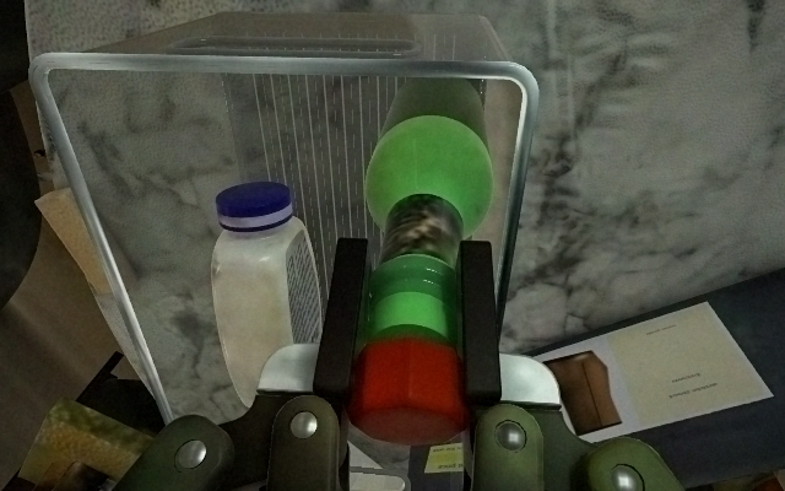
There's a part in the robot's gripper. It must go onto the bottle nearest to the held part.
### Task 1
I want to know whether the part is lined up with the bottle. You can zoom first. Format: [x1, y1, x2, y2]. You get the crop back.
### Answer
[320, 250, 510, 440]
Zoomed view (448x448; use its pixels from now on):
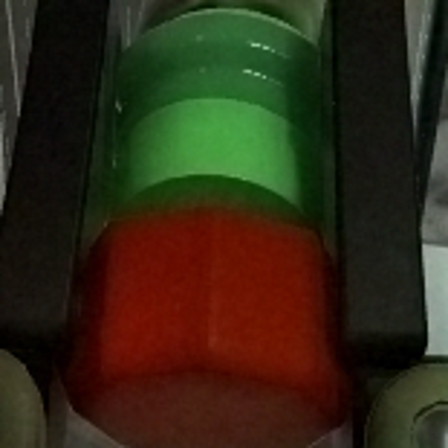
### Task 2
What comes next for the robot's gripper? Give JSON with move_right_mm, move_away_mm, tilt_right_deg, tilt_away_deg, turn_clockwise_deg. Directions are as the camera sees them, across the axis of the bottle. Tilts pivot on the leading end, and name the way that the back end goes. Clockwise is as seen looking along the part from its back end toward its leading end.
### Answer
{"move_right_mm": 0.1, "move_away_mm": 2.7, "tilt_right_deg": -4, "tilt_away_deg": -17, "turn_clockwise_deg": 0}
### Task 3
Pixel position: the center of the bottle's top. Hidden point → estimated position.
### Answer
(213, 261)
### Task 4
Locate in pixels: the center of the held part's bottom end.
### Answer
(211, 272)
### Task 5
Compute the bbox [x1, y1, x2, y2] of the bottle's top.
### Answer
[101, 174, 326, 338]
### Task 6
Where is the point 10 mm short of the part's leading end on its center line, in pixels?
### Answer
(207, 379)
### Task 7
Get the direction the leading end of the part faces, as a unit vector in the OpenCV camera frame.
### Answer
[0.06, -0.76, 0.65]
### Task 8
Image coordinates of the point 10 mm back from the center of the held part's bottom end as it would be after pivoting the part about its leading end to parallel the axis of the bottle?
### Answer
(201, 360)
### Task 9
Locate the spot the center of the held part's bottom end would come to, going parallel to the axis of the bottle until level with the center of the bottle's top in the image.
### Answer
(214, 240)
